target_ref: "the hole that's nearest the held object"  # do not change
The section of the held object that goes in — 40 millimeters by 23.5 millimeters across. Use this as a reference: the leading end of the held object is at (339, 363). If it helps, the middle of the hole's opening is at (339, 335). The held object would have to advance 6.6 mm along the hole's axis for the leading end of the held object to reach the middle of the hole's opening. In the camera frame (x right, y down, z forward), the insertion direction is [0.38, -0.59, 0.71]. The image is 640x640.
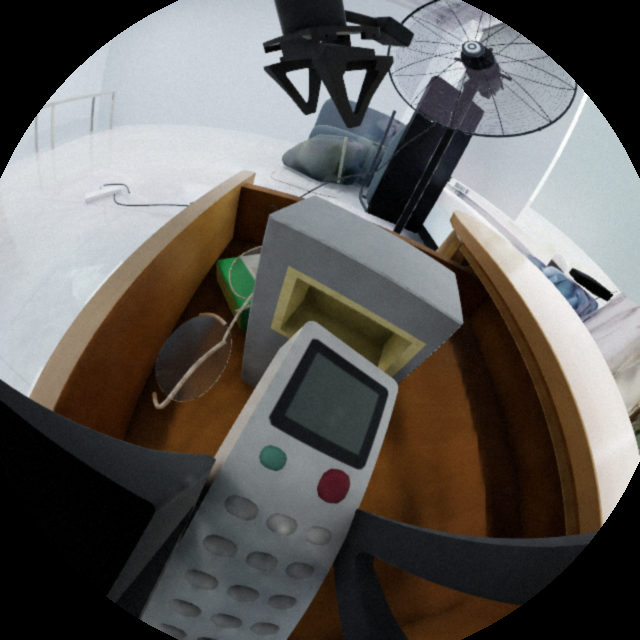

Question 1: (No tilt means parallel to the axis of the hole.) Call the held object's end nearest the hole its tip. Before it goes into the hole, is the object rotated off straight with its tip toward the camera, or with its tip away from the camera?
It's rotated with its tip toward the camera.

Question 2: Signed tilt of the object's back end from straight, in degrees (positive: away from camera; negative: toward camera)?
+8°

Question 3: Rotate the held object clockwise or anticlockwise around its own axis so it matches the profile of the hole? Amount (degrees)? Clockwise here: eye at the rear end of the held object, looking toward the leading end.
Anticlockwise, 14°

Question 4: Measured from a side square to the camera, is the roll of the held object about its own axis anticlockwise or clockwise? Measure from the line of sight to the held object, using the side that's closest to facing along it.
Clockwise

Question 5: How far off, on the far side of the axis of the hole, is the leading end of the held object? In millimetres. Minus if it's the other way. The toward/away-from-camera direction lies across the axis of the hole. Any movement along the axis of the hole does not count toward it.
6.4

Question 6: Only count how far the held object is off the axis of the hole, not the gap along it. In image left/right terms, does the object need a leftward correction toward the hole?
Yes

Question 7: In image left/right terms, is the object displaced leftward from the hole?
No
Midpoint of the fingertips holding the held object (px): (277, 506)
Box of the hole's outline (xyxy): [280, 277, 412, 381]
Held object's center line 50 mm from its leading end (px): (276, 495)
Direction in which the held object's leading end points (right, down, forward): [0.39, -0.69, 0.61]
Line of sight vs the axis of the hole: 45°
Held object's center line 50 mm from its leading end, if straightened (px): (274, 493)
